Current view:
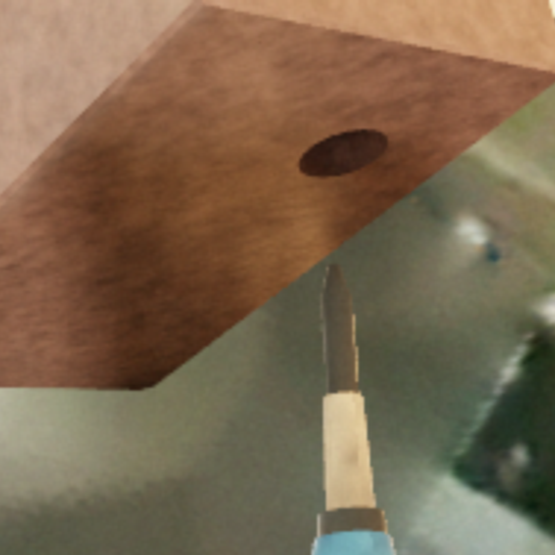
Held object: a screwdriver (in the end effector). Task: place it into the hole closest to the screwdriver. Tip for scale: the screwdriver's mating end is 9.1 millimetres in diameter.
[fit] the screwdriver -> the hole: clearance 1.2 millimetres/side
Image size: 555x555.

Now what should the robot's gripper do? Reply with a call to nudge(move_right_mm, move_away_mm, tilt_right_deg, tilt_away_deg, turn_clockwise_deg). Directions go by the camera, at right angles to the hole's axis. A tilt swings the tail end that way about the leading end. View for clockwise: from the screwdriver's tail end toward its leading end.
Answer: nudge(4.7, 7.3, 12, -1, 0)

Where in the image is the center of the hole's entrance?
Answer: (343, 154)

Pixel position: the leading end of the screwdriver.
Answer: (334, 265)

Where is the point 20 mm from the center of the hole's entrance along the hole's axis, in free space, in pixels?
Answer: (386, 305)

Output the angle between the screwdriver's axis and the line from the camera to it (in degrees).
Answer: 71

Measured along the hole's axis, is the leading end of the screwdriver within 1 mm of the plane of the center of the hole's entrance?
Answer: no

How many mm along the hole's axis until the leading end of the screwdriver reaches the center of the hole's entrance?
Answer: 16.2 mm

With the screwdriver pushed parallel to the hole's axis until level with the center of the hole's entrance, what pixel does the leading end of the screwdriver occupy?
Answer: (299, 140)
